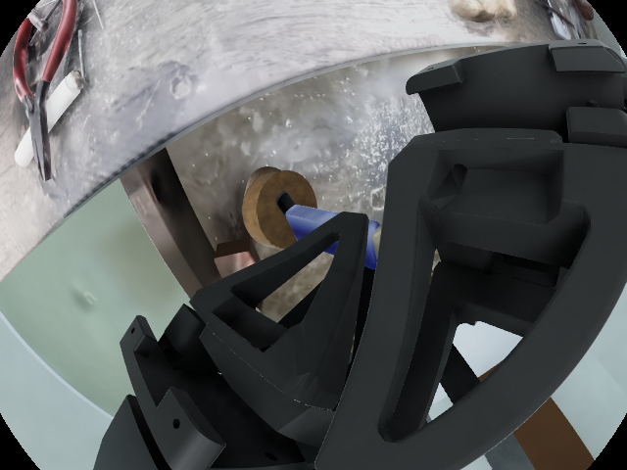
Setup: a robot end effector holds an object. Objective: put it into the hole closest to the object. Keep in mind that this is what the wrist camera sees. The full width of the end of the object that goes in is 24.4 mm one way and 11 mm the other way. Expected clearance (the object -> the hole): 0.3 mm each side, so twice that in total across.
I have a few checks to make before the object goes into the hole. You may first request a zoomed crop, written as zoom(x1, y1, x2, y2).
zoom(170, 120, 380, 330)
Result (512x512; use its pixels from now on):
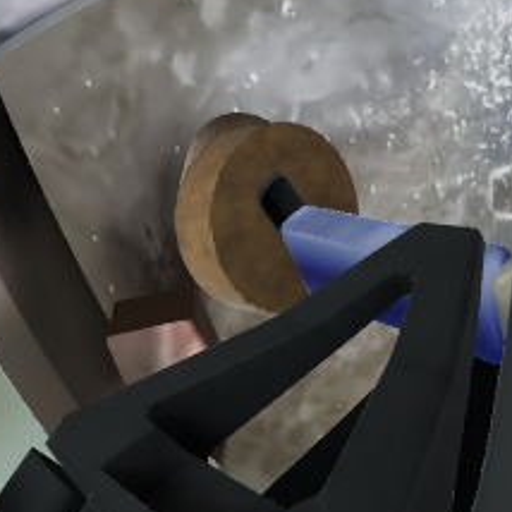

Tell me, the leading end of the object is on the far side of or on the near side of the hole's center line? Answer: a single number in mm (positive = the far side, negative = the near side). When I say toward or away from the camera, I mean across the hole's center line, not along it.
-12.1

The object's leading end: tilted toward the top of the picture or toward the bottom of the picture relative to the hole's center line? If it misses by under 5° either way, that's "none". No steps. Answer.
Up

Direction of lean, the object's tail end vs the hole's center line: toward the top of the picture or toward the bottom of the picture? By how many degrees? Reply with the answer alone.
9° down

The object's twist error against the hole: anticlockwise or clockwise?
The twist error is clockwise.

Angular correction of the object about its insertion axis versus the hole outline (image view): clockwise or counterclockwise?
counterclockwise

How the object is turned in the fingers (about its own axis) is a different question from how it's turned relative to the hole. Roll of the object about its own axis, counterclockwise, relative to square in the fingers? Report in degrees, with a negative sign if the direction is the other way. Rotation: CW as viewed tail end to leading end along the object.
-10

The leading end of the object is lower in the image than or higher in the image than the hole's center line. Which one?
Lower

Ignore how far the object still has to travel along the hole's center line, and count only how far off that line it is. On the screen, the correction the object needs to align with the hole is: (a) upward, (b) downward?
(a) upward

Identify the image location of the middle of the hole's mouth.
[292, 218]

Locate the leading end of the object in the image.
[305, 251]

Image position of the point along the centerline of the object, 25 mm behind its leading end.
[377, 273]

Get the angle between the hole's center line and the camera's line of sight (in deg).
40

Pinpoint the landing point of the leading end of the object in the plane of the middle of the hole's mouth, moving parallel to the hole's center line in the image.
[258, 249]

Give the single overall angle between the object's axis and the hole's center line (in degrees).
9
